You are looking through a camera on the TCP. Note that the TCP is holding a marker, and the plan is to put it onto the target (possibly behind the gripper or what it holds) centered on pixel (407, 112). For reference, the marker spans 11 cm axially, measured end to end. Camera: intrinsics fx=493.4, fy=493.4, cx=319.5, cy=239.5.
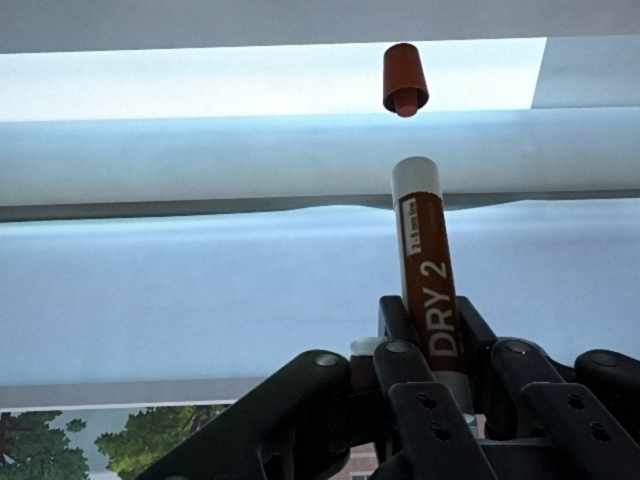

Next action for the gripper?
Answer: Swing the marker's rear end 14° farther from the camera, pivoting on its leading end. Move the marker 3.6 mm farther from the camera. Then push it straight on.
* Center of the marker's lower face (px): [414, 171]
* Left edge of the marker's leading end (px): [390, 174]
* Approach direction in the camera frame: [-0.04, -0.94, 0.34]
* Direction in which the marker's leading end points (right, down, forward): [0.01, -0.83, 0.55]
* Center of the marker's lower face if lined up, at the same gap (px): [414, 175]
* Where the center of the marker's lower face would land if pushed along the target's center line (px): [406, 106]
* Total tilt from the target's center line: 14°
